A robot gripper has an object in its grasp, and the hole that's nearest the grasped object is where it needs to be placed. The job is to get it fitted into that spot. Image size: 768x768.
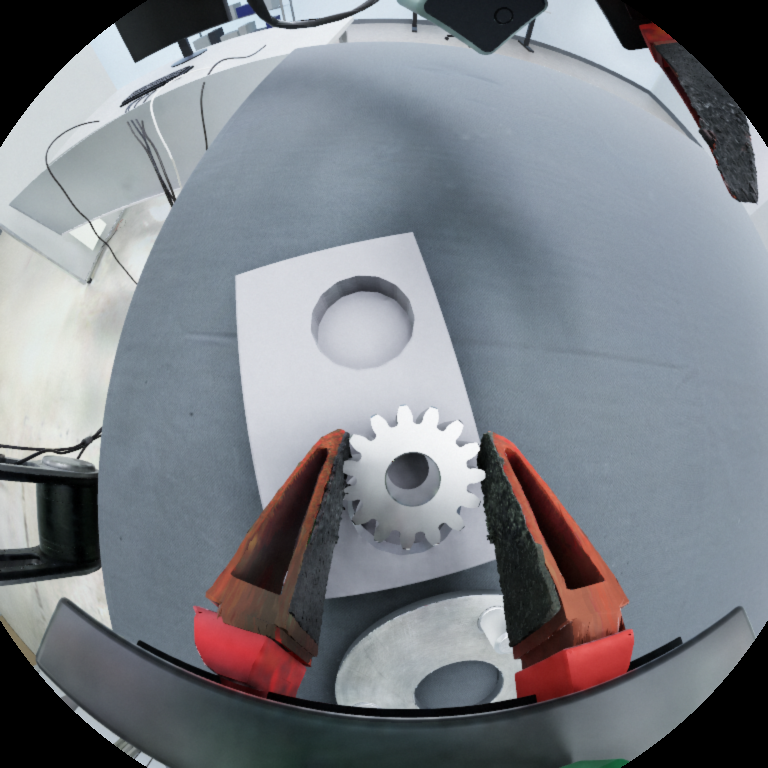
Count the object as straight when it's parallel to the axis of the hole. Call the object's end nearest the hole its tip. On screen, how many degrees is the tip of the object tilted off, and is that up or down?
4°, up
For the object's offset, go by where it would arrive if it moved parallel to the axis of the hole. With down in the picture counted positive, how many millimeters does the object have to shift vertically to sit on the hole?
13.3 mm
